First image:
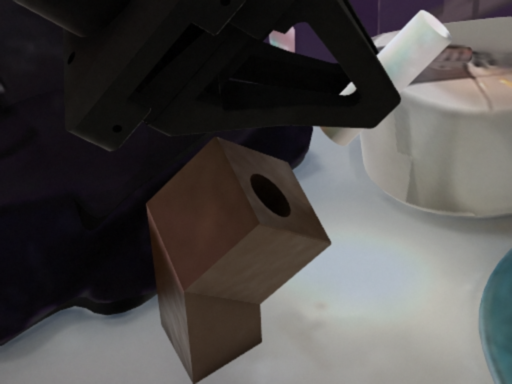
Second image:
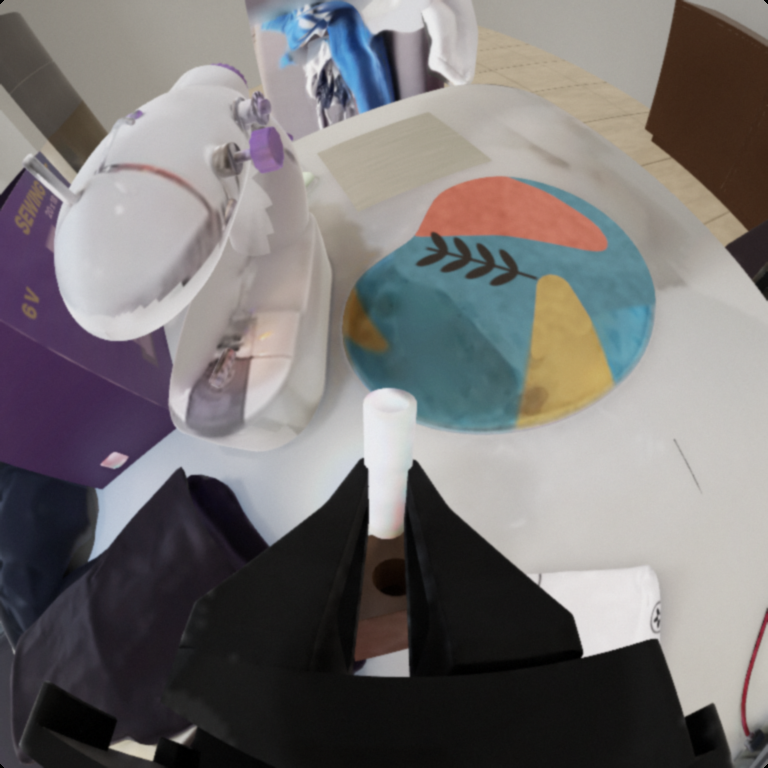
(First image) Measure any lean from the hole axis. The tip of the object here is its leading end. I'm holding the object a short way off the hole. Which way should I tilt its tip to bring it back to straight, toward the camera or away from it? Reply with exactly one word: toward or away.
toward

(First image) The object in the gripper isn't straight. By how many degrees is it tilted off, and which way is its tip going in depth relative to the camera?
4°, tip away from the camera

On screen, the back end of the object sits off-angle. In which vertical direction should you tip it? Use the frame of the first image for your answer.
Down

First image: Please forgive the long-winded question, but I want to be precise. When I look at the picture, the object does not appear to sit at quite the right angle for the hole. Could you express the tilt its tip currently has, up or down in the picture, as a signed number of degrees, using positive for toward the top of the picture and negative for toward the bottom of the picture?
-3°

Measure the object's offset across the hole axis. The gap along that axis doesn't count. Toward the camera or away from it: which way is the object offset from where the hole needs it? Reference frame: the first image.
Away

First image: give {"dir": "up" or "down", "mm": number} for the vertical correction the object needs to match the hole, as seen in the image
{"dir": "down", "mm": 2.1}

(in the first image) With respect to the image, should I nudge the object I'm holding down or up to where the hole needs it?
down

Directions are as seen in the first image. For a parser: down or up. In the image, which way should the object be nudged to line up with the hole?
down
